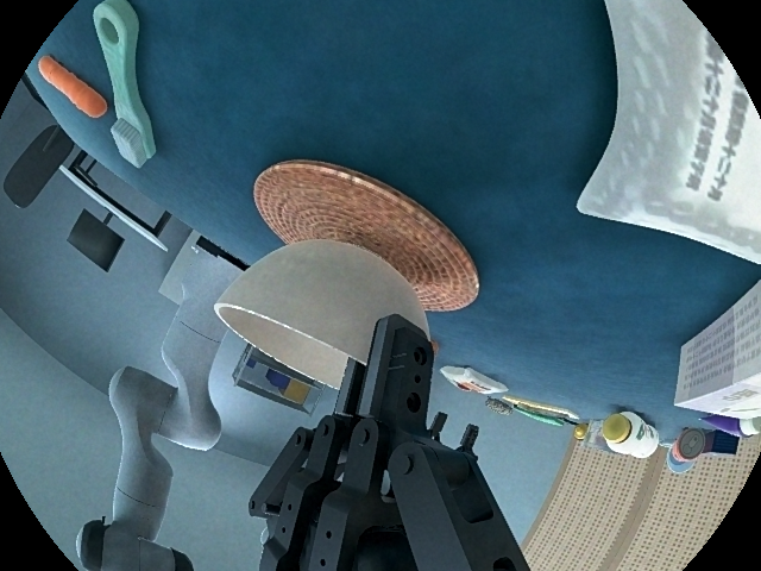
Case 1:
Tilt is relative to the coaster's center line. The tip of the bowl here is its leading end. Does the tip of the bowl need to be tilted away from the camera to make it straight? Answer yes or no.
no
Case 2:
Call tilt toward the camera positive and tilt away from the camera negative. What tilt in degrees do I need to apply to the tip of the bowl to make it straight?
+12°
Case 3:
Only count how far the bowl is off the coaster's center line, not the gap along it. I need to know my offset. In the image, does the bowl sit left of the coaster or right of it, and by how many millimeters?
Right of it, 6.0 mm
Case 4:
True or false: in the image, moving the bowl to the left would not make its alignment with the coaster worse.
True
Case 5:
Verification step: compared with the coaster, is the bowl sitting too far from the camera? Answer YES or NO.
NO
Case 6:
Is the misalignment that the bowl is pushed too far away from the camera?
No
